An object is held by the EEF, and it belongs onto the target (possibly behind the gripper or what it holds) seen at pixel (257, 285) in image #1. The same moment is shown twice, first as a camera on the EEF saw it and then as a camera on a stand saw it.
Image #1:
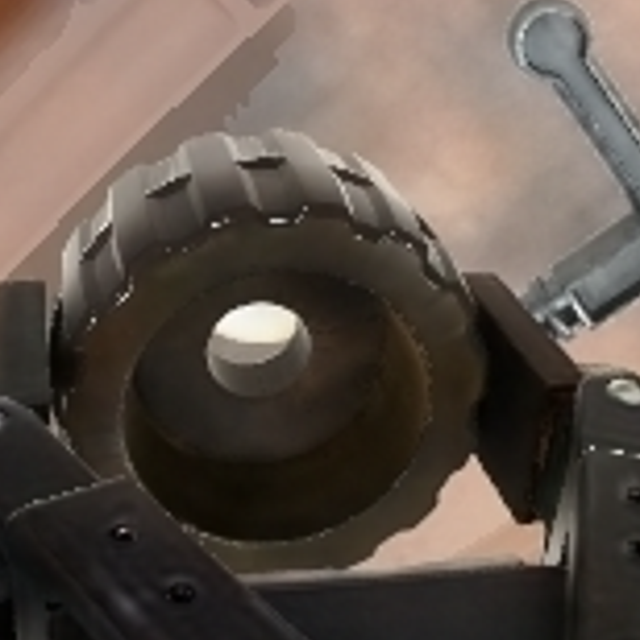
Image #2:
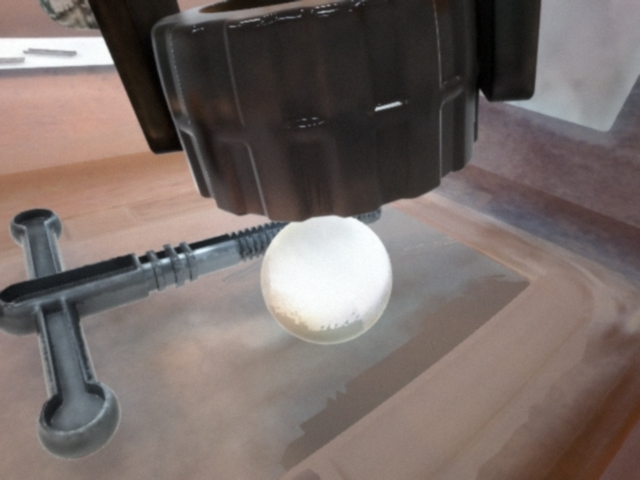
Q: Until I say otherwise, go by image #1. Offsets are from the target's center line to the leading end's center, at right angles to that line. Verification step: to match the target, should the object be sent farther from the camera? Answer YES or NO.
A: YES
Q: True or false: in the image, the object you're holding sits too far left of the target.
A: True
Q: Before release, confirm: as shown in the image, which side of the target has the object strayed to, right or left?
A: Left
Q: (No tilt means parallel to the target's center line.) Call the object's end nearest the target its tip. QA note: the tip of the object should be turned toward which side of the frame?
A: Right
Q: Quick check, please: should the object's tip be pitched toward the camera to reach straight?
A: Yes
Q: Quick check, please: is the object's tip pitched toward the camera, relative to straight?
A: No
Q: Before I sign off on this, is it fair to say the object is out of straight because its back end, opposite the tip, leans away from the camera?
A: No
